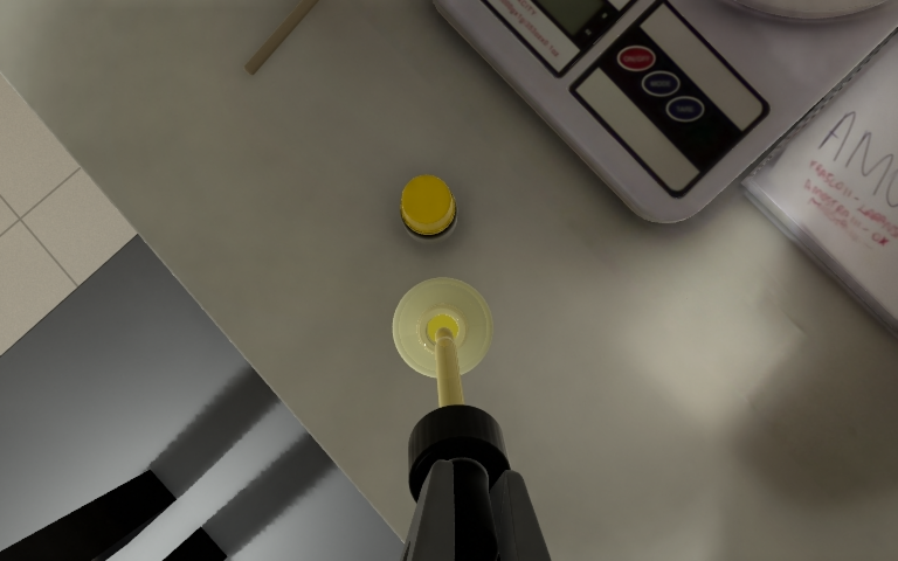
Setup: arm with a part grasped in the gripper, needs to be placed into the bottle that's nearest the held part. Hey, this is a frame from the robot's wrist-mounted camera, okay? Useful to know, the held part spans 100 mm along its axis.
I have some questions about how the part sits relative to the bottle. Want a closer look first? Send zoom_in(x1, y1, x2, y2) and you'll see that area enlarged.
zoom_in(390, 270, 510, 390)
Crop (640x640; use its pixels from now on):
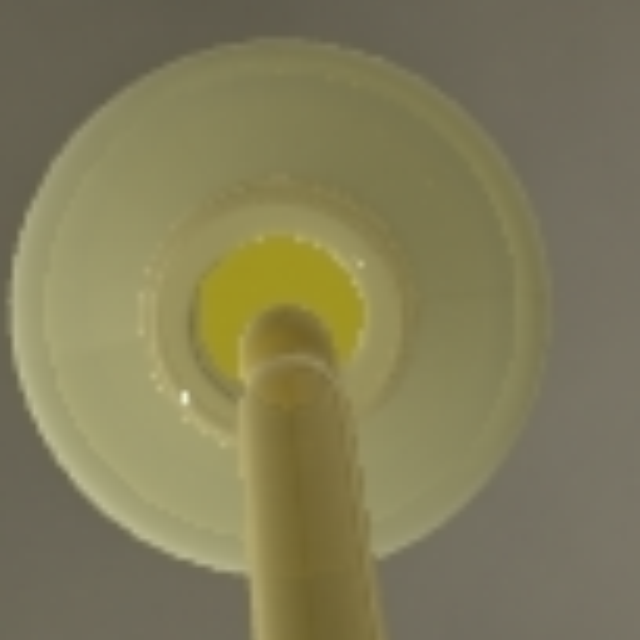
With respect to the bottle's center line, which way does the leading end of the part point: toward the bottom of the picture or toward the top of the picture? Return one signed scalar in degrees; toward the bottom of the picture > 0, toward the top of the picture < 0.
-23.6
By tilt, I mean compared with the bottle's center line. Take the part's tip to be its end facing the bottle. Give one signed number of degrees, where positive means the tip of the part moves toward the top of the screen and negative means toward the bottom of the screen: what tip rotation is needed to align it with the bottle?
-23.6
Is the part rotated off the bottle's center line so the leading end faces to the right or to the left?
Left
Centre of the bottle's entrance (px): (278, 322)
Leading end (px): (285, 334)
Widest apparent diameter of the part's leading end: 90 px
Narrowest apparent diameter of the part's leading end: 80 px
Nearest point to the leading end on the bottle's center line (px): (276, 331)
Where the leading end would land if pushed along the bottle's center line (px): (286, 325)
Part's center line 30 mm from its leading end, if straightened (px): (281, 358)
